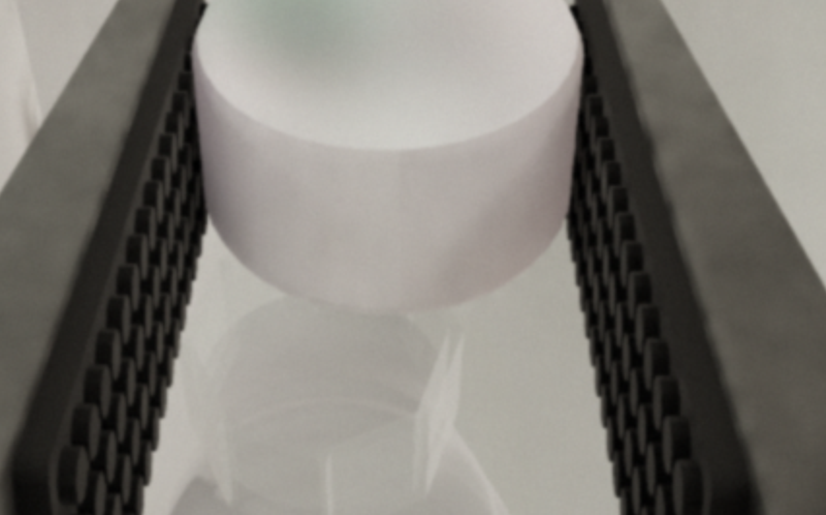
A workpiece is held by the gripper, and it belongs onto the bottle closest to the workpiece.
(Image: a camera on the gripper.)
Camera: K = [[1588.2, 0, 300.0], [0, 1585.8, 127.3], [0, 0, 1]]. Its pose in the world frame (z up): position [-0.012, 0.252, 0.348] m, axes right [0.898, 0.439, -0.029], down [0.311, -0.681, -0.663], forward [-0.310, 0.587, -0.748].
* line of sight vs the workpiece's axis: 50°
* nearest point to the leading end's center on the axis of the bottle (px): (315, 237)
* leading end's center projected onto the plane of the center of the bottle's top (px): (384, 297)
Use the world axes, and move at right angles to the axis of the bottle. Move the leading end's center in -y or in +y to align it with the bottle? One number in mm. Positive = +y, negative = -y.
-7
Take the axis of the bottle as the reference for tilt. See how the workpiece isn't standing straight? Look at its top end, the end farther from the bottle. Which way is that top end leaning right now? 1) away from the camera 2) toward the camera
1
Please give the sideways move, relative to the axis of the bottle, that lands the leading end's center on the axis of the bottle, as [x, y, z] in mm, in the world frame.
[-3.9, -7.0, 0.0]
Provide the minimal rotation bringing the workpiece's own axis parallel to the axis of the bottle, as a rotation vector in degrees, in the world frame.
[9, 5, 0]
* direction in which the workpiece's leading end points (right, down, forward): [0.03, 0.79, 0.62]
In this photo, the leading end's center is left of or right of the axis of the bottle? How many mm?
6 mm right
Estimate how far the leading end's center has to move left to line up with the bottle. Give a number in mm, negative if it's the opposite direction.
6
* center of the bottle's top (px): (318, 336)
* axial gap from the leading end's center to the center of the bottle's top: 16 mm
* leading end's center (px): (386, 196)
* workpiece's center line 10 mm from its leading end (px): (386, 110)
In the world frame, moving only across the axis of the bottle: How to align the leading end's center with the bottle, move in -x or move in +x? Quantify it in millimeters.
4 mm -x
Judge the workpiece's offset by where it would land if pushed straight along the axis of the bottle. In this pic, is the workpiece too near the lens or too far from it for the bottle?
Too far
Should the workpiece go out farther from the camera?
No
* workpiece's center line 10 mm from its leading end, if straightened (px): (387, 124)
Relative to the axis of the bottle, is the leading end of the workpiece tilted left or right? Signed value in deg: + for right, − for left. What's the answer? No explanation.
0
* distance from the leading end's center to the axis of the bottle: 8 mm
